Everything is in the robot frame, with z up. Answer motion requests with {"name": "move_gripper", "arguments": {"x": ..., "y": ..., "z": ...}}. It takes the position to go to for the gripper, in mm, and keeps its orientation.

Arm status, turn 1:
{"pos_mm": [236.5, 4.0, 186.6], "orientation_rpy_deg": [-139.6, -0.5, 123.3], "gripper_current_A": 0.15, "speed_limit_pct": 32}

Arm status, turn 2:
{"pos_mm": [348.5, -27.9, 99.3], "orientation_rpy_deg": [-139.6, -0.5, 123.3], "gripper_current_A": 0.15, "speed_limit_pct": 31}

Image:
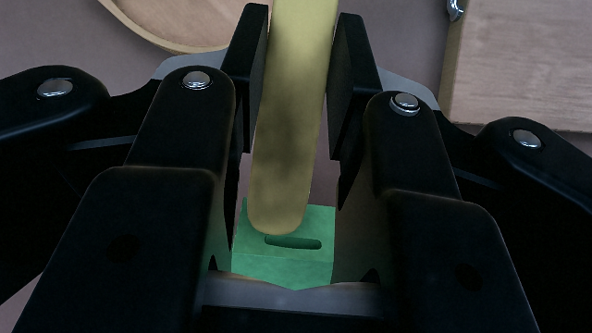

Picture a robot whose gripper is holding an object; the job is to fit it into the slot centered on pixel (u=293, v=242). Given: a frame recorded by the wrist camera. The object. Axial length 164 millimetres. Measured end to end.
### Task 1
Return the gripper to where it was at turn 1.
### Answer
{"name": "move_gripper", "arguments": {"x": 236.5, "y": 4.0, "z": 186.6}}
